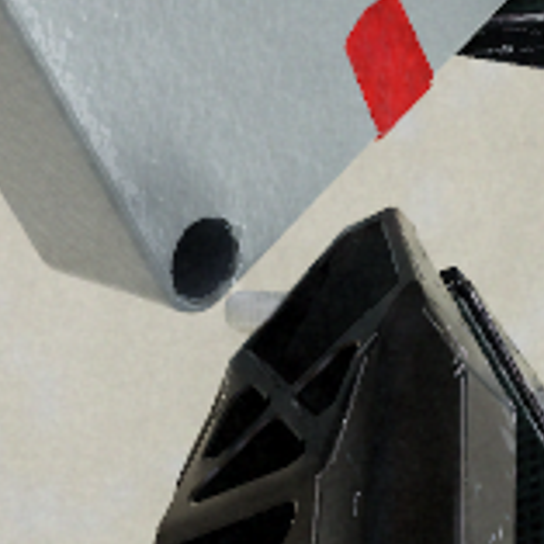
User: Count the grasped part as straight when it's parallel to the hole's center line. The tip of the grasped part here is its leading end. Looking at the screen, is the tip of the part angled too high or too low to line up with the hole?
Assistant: Too low
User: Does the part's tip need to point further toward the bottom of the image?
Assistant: No
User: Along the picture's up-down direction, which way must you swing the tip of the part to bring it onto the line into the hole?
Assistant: Upward
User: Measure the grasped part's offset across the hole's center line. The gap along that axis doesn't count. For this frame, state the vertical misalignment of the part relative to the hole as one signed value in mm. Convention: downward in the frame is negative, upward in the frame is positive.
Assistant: -3.6 mm
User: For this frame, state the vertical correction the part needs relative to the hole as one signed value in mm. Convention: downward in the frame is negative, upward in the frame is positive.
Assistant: +3.6 mm
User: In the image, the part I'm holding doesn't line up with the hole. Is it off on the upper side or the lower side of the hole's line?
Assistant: lower
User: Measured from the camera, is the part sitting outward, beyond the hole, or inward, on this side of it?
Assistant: Outward
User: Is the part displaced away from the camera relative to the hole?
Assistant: Yes
